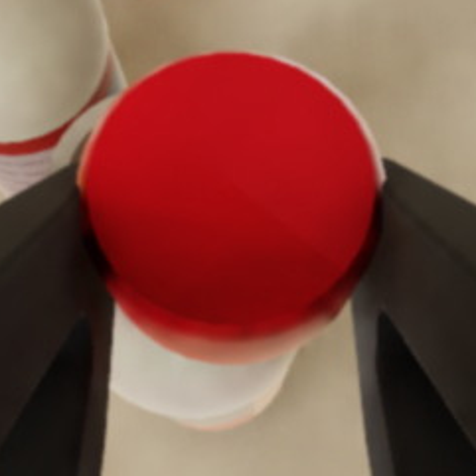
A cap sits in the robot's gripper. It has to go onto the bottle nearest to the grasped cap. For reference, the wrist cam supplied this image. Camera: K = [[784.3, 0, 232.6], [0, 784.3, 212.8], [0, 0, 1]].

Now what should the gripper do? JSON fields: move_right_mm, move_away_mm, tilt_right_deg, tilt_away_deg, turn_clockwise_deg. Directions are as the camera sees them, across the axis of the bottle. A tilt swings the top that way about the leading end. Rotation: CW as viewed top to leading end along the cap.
{"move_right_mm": -6.7, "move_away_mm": 7.9, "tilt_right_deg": -1, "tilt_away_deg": 1, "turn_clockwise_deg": 0}
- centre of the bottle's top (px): [149, 182]
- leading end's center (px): [231, 231]
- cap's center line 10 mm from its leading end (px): [231, 199]
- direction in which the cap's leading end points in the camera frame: [0.00, 0.29, 0.96]
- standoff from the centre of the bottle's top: 3.2 mm
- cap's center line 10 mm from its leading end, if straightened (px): [229, 198]
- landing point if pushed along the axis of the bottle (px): [232, 240]
